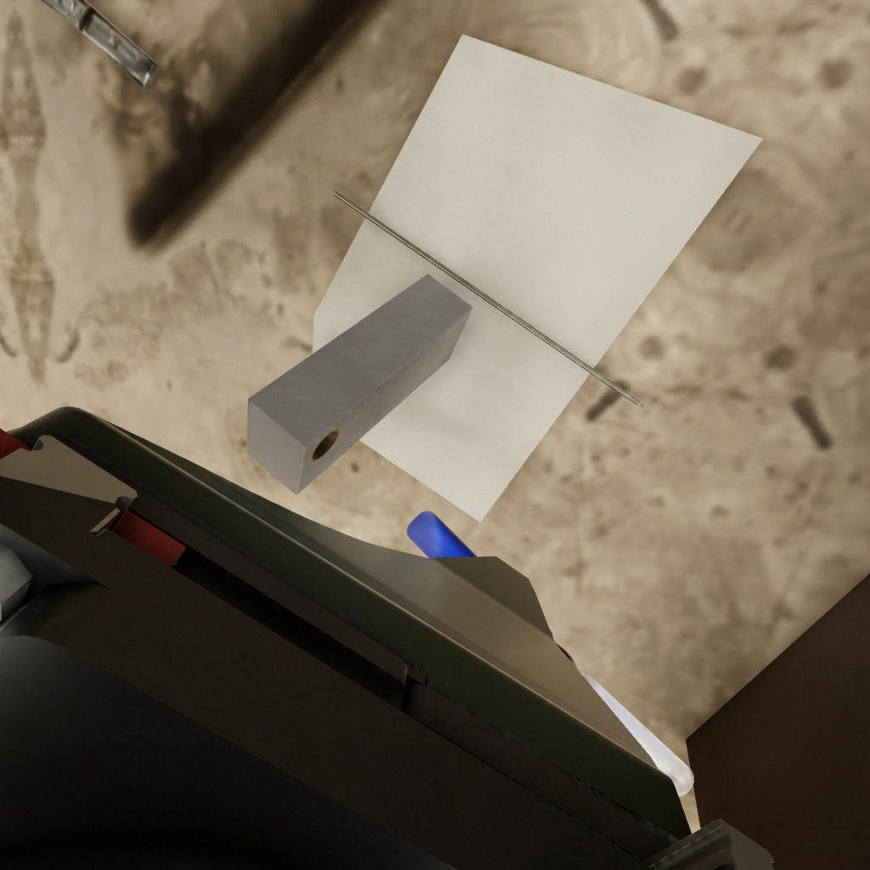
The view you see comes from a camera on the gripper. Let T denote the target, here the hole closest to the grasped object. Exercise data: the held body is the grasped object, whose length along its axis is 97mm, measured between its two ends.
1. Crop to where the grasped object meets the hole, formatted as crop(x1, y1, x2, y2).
crop(240, 370, 470, 600)
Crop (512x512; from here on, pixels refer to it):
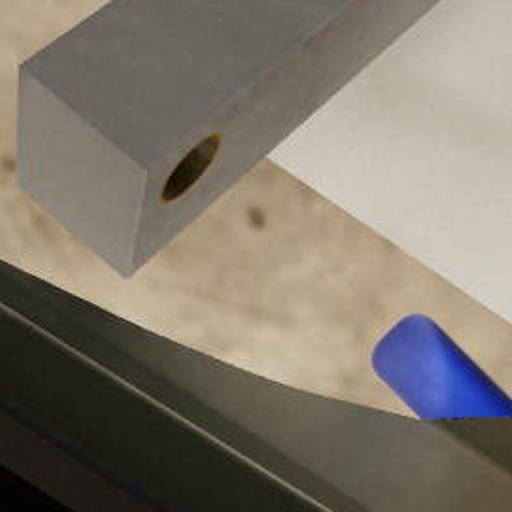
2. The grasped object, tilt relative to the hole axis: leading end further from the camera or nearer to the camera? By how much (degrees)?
0°
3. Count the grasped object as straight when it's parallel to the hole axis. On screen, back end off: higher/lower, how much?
Lower, 4°
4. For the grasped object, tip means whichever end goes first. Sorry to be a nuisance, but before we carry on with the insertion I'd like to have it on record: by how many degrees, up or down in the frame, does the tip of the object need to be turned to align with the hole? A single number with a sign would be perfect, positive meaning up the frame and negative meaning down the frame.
-4°
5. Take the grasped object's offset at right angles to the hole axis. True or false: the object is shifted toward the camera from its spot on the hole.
True
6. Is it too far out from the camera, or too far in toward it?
Too far in toward the camera, 3 mm.
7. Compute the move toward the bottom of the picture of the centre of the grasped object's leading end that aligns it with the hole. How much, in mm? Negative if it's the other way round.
0
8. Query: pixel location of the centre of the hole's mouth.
[191, 168]
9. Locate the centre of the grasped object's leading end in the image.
[388, 331]
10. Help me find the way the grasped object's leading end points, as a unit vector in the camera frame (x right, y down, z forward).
[-0.73, -0.67, 0.16]
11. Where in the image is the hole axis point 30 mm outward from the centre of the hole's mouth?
[362, 311]
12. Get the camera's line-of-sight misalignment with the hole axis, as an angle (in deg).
74
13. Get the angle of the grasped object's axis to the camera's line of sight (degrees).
85
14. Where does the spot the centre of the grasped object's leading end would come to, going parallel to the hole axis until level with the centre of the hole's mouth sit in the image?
[186, 164]
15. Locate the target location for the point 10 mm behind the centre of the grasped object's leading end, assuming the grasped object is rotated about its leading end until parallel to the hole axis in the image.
[449, 381]
